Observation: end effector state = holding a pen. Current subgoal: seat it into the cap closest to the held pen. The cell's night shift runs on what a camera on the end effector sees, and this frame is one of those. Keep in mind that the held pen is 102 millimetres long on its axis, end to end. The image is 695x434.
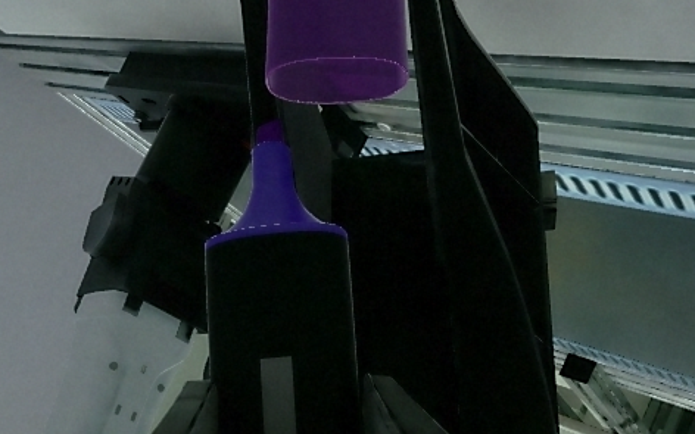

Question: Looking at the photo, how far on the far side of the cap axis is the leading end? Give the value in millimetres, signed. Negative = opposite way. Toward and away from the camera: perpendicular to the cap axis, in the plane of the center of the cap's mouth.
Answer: 11.1
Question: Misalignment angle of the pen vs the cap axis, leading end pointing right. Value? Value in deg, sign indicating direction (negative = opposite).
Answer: -4
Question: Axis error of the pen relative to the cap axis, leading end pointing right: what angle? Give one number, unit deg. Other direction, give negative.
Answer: -4
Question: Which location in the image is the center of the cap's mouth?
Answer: (336, 81)
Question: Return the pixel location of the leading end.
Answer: (269, 120)
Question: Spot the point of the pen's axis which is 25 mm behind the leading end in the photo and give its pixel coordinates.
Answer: (276, 236)
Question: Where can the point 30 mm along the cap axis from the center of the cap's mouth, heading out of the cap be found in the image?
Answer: (336, 230)
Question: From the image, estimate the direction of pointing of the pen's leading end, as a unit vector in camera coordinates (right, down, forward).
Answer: [-0.06, -0.96, 0.27]
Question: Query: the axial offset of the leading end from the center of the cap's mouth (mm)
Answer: 2.2
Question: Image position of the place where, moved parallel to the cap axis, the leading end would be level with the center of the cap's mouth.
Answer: (269, 111)
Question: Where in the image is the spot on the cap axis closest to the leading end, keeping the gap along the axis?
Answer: (336, 91)
